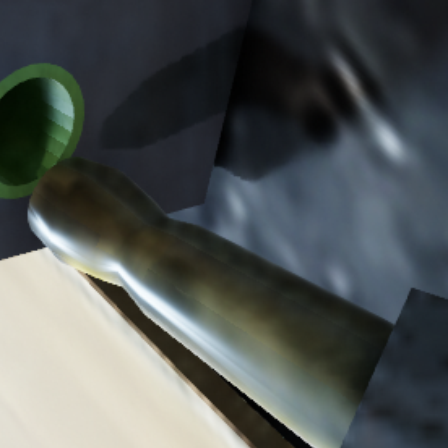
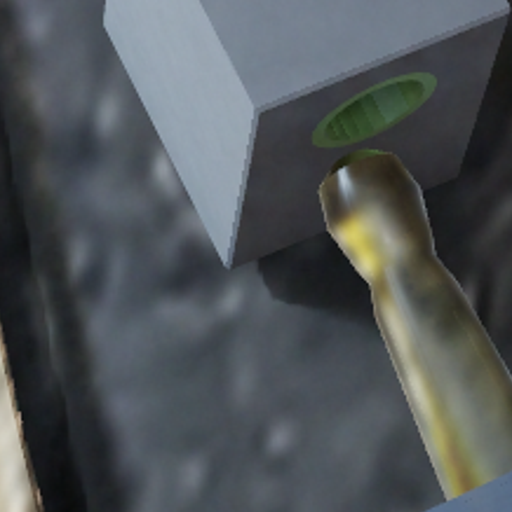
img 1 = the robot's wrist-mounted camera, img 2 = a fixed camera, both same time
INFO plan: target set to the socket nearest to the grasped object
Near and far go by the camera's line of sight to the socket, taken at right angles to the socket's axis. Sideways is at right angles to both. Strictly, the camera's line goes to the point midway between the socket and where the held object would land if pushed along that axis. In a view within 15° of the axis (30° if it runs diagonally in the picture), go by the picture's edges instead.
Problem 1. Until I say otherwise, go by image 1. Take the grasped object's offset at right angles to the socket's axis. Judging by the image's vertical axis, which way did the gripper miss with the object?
Down
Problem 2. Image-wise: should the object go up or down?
Up
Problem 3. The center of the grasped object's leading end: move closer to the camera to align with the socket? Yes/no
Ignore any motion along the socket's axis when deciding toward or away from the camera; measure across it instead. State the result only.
Yes
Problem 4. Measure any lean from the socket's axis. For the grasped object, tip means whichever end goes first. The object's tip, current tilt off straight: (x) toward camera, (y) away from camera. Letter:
x
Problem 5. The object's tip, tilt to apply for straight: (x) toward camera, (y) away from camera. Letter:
y
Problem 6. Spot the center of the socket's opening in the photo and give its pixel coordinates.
(29, 132)
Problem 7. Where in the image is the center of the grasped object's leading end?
(49, 189)
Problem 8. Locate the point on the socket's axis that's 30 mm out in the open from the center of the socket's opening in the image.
(244, 267)
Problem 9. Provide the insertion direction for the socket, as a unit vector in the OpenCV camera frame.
[-0.70, -0.42, 0.58]
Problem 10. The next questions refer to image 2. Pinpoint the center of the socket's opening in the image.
(374, 110)
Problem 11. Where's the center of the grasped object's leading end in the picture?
(351, 158)
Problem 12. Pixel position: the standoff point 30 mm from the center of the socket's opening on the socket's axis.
(497, 343)
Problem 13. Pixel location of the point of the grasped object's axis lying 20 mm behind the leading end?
(424, 319)
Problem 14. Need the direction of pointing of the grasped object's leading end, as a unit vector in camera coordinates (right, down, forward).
[-0.37, -0.88, 0.31]
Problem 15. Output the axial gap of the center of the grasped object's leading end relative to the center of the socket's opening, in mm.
4
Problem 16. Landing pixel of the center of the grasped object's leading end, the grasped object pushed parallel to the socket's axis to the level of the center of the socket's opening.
(335, 127)
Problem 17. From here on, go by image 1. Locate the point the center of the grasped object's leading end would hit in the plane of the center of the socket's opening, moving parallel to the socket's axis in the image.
(25, 173)
